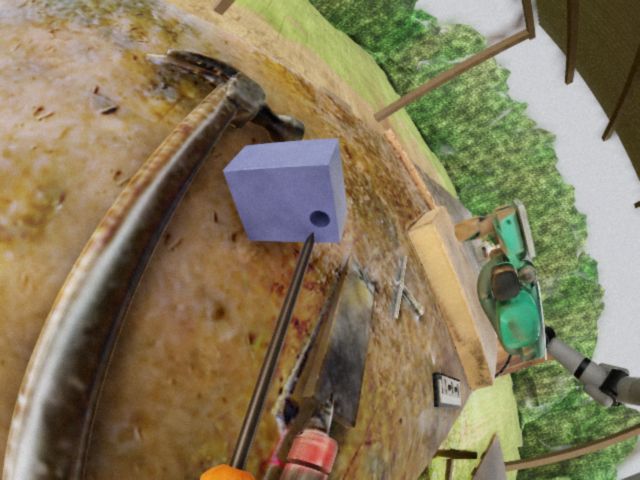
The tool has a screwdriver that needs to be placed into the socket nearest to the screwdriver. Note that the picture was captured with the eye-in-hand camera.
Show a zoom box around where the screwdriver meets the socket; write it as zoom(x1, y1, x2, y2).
zoom(260, 190, 360, 290)
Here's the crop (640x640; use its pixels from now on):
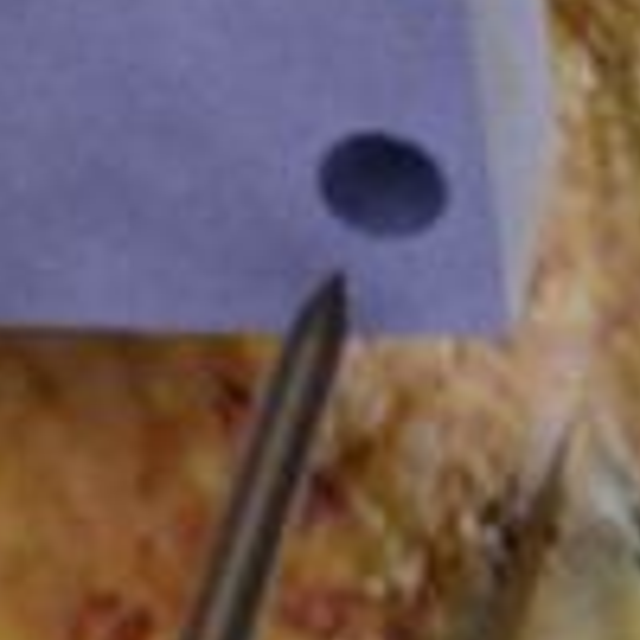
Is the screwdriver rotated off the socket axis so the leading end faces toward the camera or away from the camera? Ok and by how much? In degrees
0°
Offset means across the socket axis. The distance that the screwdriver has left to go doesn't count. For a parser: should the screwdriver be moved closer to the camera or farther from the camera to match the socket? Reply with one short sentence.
It should be moved closer to the camera.
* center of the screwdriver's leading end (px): (339, 274)
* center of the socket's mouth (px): (381, 186)
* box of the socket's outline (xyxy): [316, 133, 447, 238]
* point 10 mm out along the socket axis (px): (356, 262)
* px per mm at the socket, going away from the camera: 8.9
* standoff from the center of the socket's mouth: 1 mm
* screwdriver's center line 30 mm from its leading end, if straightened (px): (255, 525)
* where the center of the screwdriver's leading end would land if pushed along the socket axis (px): (340, 269)
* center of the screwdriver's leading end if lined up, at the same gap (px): (380, 192)
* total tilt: 0°
